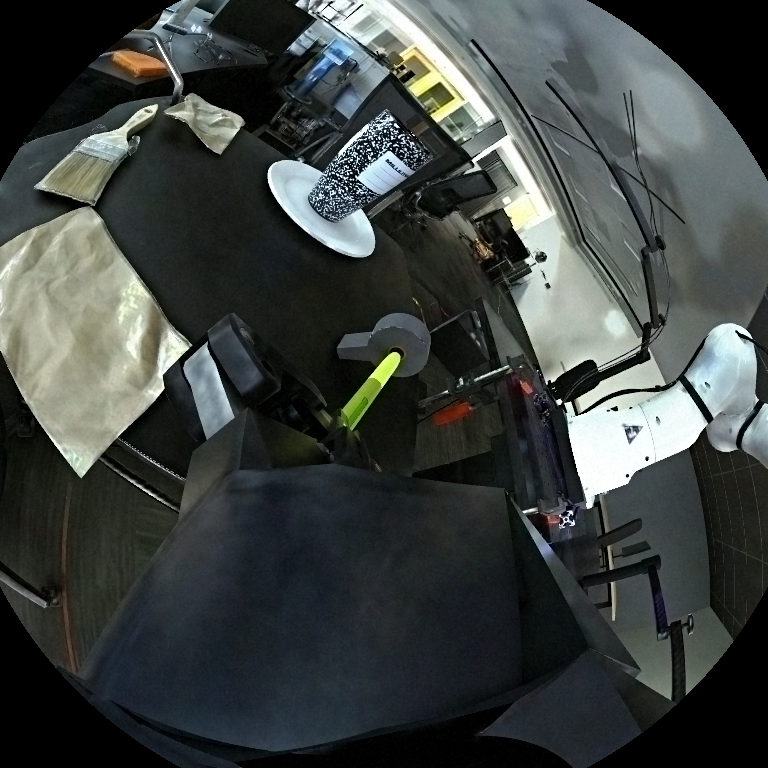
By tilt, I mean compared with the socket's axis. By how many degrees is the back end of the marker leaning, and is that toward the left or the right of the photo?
10°, toward the left.
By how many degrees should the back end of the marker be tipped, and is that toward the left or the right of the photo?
10°, toward the right.
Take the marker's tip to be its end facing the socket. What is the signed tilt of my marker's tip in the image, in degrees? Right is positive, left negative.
10°
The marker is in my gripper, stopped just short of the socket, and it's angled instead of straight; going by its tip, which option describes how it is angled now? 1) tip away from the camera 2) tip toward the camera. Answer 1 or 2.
1
